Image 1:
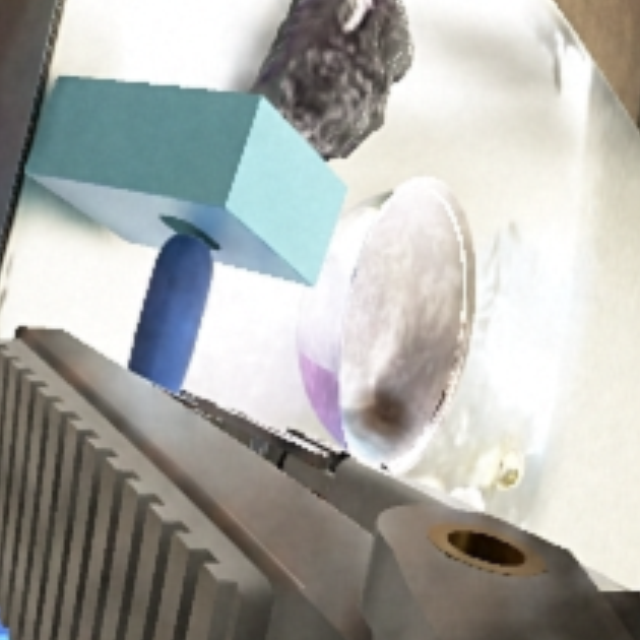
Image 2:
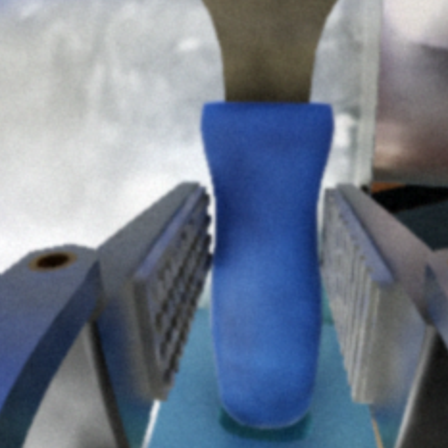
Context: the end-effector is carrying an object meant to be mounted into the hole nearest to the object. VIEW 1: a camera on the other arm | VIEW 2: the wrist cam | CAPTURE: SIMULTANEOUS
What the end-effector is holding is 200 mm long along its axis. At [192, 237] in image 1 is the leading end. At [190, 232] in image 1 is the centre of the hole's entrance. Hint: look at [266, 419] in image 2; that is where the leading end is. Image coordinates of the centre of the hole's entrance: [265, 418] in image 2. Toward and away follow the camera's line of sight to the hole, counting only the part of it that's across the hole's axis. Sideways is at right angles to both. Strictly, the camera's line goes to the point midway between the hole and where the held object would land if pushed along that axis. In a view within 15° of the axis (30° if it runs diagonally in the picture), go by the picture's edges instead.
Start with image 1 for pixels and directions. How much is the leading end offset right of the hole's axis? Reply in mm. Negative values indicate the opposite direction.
1.4
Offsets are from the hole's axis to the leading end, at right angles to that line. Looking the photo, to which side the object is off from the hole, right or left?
Right
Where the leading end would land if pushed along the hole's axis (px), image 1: [194, 233]
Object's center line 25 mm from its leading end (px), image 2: [266, 370]
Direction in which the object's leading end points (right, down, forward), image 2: [-0.02, 0.90, 0.44]
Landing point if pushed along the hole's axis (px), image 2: [266, 422]
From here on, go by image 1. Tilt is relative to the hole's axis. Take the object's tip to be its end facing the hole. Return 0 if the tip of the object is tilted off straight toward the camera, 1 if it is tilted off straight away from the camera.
0
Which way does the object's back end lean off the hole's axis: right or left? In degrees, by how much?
5 deg right
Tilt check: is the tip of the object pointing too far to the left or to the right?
left
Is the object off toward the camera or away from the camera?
toward the camera
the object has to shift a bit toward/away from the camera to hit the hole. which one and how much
away, 1.3 mm
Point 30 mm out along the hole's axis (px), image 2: [278, 358]
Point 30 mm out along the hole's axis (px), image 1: [166, 299]
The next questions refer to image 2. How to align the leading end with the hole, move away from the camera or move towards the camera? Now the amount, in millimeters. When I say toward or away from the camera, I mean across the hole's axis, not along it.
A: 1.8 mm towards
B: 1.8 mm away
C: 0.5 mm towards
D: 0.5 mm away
B
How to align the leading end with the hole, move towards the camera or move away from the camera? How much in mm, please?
1.8 mm away
